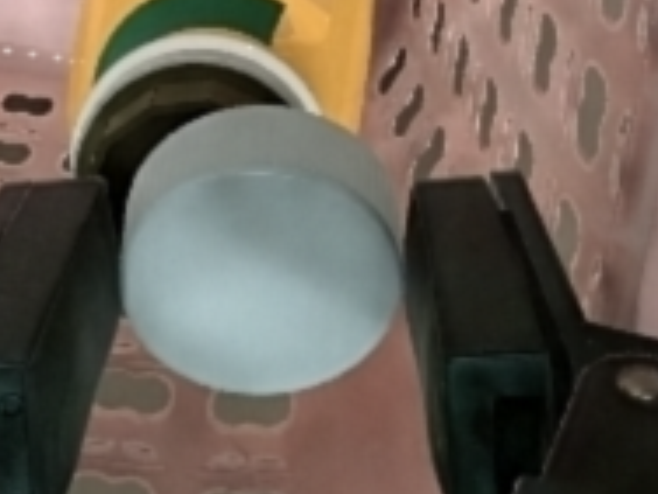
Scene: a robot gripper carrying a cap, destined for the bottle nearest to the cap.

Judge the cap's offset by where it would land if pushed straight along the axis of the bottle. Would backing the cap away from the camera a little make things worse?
No
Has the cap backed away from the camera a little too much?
No
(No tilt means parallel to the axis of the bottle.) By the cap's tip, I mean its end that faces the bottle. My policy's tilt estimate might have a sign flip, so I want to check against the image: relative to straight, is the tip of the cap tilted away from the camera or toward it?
The tip is tilted toward the camera.
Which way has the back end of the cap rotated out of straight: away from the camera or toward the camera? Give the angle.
Away from the camera, 13°
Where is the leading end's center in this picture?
(263, 219)
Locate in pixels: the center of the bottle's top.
(191, 208)
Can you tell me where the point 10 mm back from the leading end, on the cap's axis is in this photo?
(261, 272)
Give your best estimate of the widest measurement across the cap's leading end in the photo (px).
273 px
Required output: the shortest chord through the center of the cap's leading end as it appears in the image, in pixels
223 px
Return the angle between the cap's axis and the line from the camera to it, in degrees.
41 deg
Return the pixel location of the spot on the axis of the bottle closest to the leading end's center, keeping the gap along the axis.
(187, 228)
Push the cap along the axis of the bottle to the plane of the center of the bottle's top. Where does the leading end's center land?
(265, 199)
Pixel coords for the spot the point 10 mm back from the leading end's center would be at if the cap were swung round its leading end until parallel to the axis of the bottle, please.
(260, 258)
